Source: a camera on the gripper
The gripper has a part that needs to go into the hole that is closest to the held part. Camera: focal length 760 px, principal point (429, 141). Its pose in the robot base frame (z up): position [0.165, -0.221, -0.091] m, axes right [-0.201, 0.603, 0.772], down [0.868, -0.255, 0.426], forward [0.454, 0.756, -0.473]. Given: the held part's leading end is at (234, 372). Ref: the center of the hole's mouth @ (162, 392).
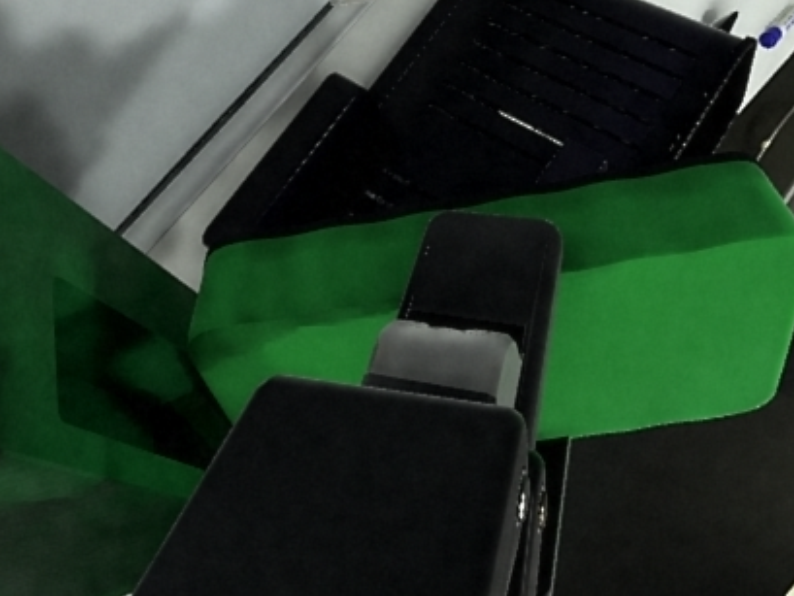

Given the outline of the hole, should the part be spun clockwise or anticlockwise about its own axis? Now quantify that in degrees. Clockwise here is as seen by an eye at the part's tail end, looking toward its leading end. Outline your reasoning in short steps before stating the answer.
Across its leading end, its midline runs from (228, 423) to (240, 326)
Matched to the hole, that would run from (233, 428) to (235, 320)
So it's rolled about 15° clockwise
Final answer: 15° anticlockwise
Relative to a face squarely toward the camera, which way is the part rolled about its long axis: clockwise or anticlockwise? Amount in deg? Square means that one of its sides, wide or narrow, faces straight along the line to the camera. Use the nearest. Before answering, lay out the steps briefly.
Across its leading end, its midline runs from (228, 423) to (240, 326)
Square to the camera, that would run from (239, 429) to (229, 317)
So it's rolled about 34° clockwise
Final answer: 34° clockwise
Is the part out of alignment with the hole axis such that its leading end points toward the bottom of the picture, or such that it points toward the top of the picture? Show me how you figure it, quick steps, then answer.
Leading end at (234, 372)
50 mm back along its center line: (490, 330)
If it were straight, that would be at (471, 267)
The difference has a component of 65.6 px toward the bottom of the picture
At about 5.34 px/mm, that's 65.6 / 5.34 = 12.3 mm
Its tail end leans asin(12.3 / 50) = 14° that way, so its leading end points toward the top of the picture
Final answer: Up
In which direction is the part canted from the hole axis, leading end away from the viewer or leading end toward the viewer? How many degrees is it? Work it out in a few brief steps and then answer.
If it were straight, the part would be seen about 71° from end-on
It's seen about 71° from end-on
Its tail end leans 71 - 71 = 0°
Final answer: 0°
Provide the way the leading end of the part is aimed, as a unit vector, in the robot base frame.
[0.37, -0.60, -0.71]
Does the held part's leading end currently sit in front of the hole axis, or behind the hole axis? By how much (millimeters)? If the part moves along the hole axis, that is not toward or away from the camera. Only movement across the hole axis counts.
19.4 mm behind
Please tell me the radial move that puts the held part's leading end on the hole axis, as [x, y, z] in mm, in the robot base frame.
[-12.2, -14.2, 5.4]
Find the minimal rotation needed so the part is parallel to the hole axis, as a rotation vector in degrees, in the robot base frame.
[-8, -11, 5]
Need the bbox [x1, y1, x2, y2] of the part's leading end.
[176, 248, 275, 482]
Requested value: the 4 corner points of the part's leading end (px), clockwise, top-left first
(196, 248), (275, 390), (268, 482), (176, 347)
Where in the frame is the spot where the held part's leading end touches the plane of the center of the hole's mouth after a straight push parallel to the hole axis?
(206, 384)
